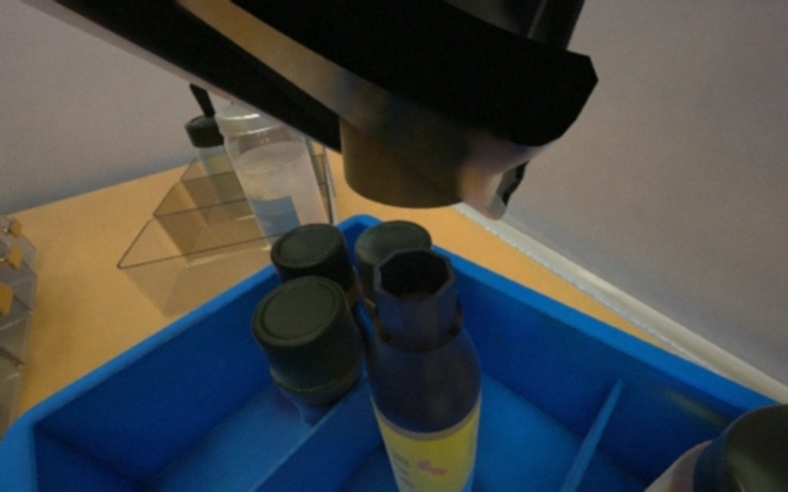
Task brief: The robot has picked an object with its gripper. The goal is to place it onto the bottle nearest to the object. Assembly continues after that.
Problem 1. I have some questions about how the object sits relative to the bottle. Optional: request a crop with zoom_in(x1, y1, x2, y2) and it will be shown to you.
zoom_in(260, 80, 530, 350)
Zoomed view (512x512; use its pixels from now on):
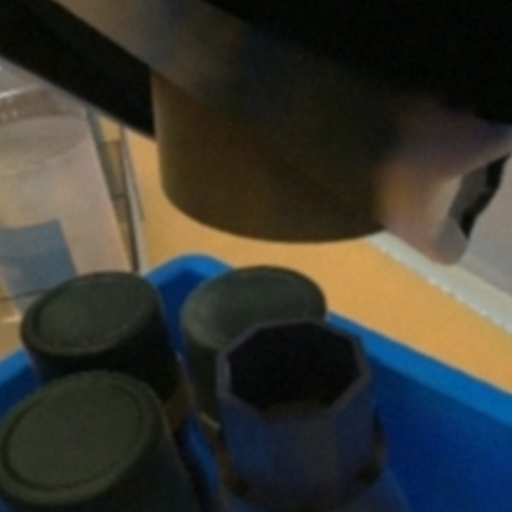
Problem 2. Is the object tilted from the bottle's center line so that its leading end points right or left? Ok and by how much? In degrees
Left, 7°
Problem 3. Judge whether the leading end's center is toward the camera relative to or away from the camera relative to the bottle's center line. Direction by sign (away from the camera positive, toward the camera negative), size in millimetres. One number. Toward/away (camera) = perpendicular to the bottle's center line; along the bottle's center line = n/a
-1.4
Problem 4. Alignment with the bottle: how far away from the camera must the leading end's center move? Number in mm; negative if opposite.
1.4
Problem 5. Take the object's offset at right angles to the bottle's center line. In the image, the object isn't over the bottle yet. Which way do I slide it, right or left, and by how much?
Left, 2.3 mm
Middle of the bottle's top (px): (291, 365)
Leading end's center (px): (293, 178)
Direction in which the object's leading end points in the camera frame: [-0.01, 0.80, 0.60]
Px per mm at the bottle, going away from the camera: 5.2
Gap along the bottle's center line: 27.0 mm
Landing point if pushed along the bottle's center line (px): (309, 370)
